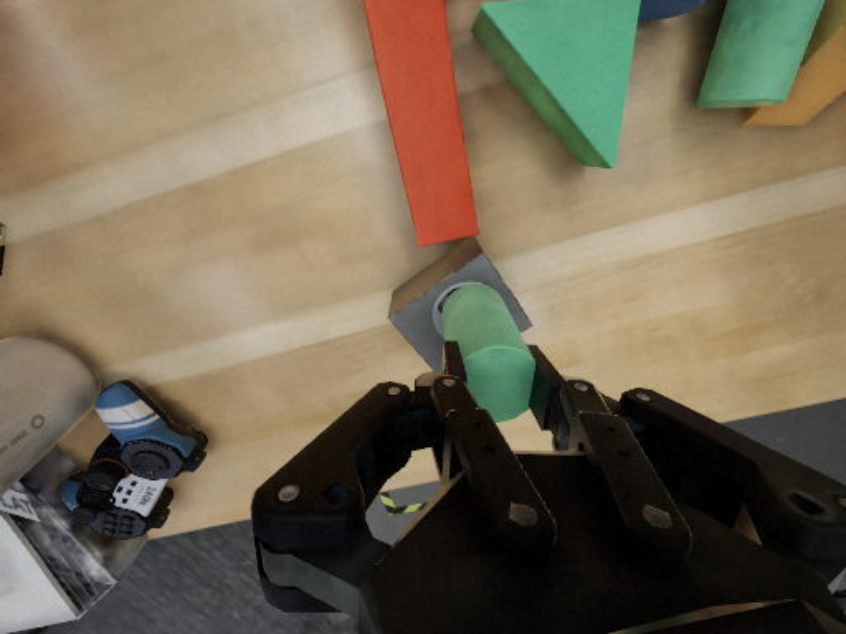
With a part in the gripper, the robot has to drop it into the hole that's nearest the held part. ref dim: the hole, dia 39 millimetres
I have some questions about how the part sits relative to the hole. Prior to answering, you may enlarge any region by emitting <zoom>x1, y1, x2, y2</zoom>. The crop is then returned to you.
<zoom>380, 240, 550, 410</zoom>
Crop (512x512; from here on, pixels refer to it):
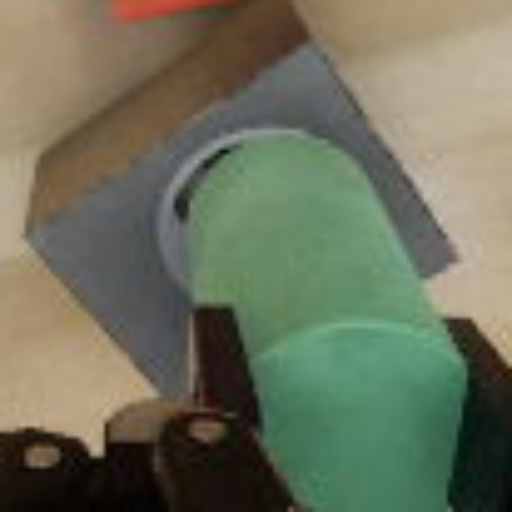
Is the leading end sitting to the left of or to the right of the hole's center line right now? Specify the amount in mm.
right, 3.6 mm
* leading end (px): (281, 222)
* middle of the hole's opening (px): (264, 227)
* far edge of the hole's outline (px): (287, 306)
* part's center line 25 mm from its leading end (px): (298, 280)
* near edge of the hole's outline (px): (238, 142)
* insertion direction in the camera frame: [-0.01, -0.43, 0.90]
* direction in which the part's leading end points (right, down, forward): [0.00, -0.43, 0.90]
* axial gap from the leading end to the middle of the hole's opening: 3.5 mm
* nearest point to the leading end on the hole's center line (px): (266, 234)
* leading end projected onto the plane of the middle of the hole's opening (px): (278, 214)
